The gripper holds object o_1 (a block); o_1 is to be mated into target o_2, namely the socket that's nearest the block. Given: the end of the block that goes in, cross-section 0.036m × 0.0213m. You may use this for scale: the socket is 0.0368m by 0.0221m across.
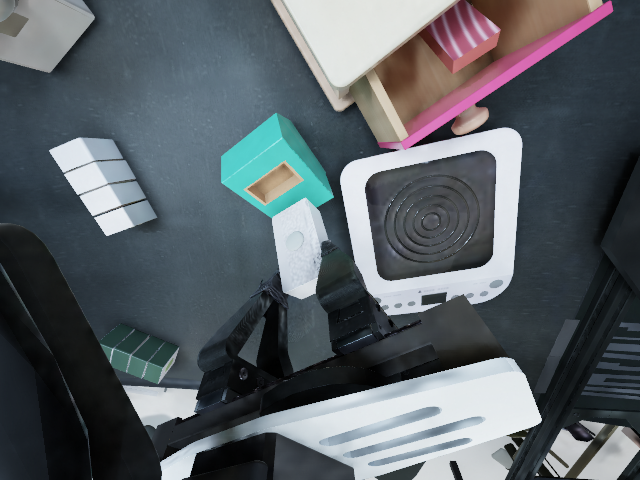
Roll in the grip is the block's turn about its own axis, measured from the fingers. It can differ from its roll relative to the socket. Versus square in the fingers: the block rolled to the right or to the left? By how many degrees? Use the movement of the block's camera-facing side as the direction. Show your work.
Across its leading end, its midline runs from [279, 222] to [312, 203]
Square in the fingers, that would run from [279, 222] to [312, 203]
So it's rolled about 0°
So: 0°
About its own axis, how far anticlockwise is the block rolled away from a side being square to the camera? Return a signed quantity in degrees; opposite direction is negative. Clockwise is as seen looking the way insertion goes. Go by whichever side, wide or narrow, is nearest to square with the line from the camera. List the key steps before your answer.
Across its leading end, its midline runs from [279, 222] to [312, 203]
Square to the camera, that would run from [275, 217] to [315, 209]
So it's rolled about 26° anticlockwise
So: 26
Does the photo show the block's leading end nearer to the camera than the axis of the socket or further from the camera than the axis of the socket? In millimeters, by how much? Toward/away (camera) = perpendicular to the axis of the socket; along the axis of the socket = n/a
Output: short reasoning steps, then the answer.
Leading end at [295, 213], socket at [274, 184]
Gap along the axis ≈ 10.6 mm
Pushed straight in, it lands at [293, 204]
Its miss has a component of 23.0 px further from the camera
Scale that way ≈ 0.87 px/mm
Offset = 23.0 / 0.87 = 26.4 mm
So: 26.4 mm further
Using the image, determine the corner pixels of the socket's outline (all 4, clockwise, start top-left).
[246, 189], [283, 163], [300, 180], [265, 203]
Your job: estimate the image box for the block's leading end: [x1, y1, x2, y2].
[271, 196, 319, 228]
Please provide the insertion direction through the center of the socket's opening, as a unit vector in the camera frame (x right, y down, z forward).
[-0.23, -0.80, 0.56]
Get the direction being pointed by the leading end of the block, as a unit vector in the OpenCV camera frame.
[-0.22, -0.81, 0.55]
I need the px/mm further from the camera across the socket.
1.0
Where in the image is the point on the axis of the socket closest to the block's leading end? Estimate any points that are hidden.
[275, 194]
